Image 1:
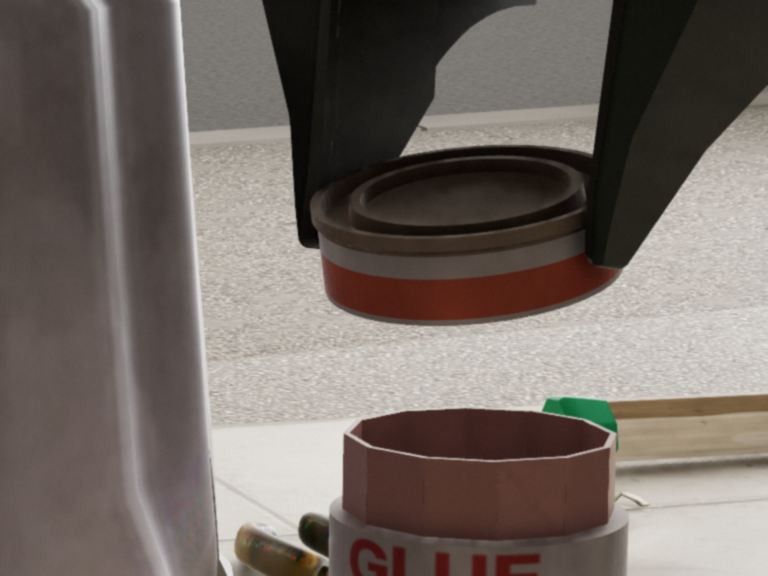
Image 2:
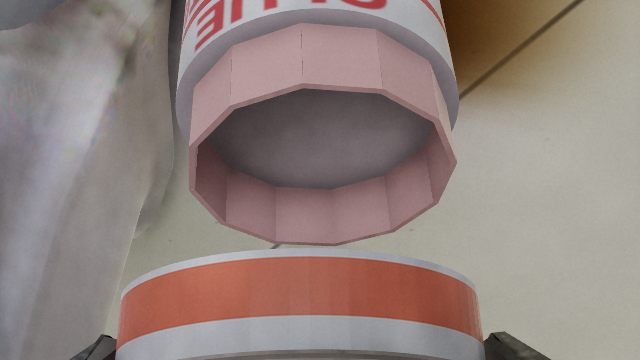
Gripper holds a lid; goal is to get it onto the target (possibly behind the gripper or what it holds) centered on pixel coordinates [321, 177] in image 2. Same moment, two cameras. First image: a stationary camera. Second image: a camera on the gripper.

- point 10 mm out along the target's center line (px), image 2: (323, 213)
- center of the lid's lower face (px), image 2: (301, 306)
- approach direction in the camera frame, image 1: [-0.02, 0.99, 0.15]
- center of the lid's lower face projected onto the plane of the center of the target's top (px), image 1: (470, 426)
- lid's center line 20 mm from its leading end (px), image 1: (465, 189)
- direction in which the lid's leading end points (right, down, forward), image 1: [0.10, 0.94, 0.31]
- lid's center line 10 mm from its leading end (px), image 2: (302, 358)
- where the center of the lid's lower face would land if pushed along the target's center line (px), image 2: (297, 165)
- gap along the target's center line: 34.8 mm

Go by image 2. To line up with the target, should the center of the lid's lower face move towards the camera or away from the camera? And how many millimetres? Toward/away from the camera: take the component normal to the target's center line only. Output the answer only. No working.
away, 4.7 mm
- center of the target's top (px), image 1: (480, 432)
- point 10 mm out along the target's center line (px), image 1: (481, 388)

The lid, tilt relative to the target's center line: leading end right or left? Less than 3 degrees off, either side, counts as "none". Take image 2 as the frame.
none

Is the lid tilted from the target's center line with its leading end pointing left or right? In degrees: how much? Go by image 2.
right, 1.0 degrees
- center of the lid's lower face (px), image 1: (473, 274)

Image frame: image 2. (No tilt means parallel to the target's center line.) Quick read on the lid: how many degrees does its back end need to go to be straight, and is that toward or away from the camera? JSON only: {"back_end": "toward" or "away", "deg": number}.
{"back_end": "toward", "deg": 11.8}

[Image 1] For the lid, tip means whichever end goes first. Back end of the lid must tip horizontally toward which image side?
Right

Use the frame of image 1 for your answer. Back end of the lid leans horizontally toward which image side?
Left
